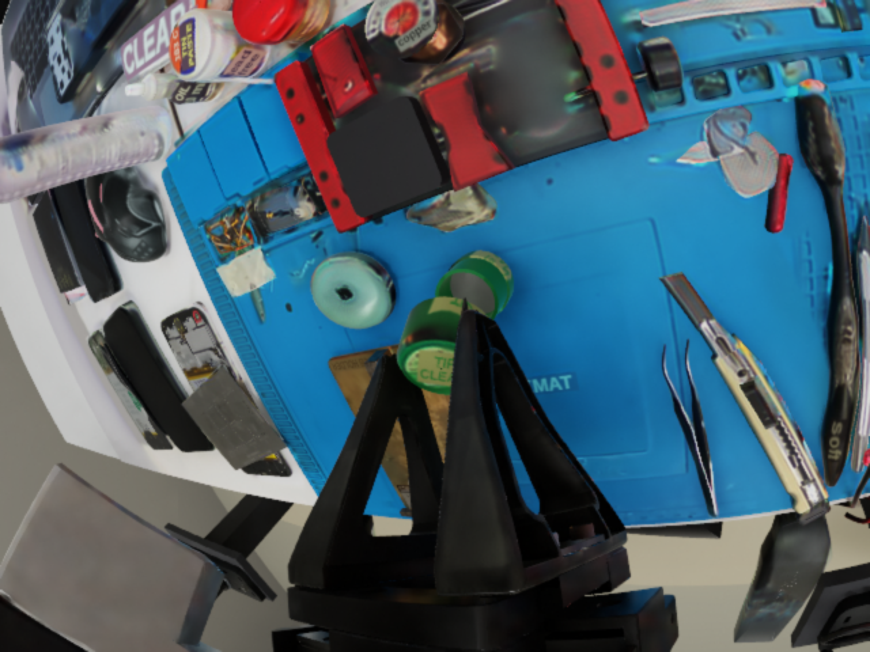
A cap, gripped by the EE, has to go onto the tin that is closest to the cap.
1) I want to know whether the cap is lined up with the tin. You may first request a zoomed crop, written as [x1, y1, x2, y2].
[370, 200, 550, 380]
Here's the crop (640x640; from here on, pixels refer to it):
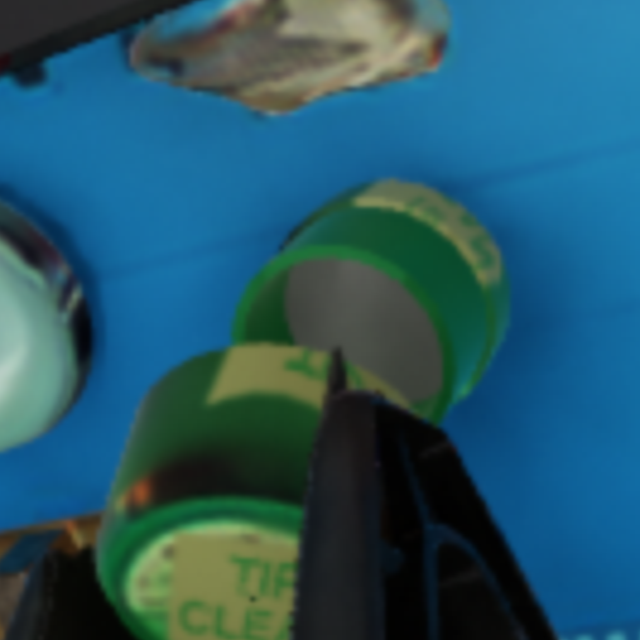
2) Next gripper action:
Swing the cap's back end 11.4° left and 16.4° up in the image, pivoting on its leading end. Move the cap 0.0036 m left and 0.0007 m down in the image. Then slide it straight on.
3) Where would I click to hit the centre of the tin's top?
x=340, y=357
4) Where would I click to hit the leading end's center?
x=284, y=464
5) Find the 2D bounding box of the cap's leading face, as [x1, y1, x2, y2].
[132, 345, 440, 568]
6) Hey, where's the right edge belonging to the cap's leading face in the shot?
x=440, y=471
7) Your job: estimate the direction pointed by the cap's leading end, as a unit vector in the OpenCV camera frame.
[0.18, -0.69, 0.70]
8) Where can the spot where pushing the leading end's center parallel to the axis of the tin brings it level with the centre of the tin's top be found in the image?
x=371, y=356
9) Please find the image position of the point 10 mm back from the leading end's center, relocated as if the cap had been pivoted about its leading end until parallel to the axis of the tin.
x=244, y=513
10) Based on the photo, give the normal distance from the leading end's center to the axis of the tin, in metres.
0.0036
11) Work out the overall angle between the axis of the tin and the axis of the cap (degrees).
20.2
